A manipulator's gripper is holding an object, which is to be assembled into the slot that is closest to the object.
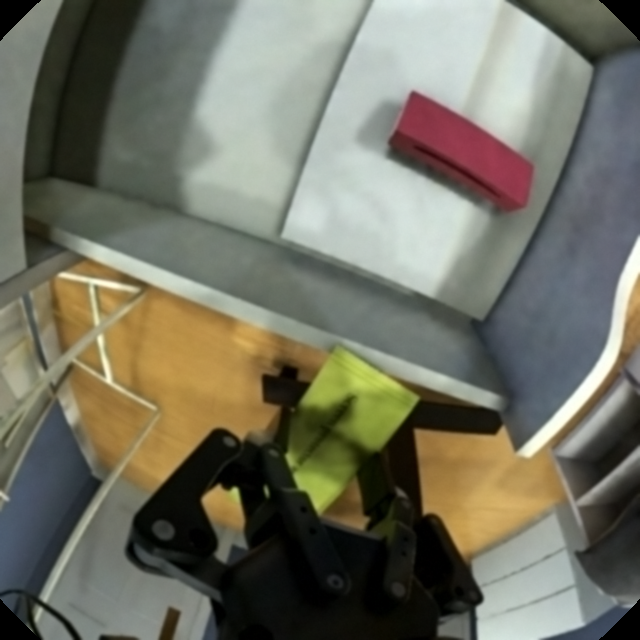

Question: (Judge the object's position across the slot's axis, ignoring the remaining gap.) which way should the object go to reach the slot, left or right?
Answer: right
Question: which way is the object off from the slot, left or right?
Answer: left
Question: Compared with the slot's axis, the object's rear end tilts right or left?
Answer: left
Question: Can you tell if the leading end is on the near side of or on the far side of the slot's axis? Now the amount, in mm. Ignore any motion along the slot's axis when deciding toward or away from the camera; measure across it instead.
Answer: 0.7 mm to the near side
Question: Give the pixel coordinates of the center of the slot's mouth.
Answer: [460, 170]
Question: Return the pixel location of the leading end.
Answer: [382, 372]
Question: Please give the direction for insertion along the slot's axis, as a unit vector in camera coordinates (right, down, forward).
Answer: [0.38, -0.92, -0.10]
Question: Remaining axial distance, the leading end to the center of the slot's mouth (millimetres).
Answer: 124.9 mm
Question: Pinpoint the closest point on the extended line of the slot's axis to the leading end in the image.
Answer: [383, 373]
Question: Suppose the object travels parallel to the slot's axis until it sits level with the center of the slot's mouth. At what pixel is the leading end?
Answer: [459, 169]
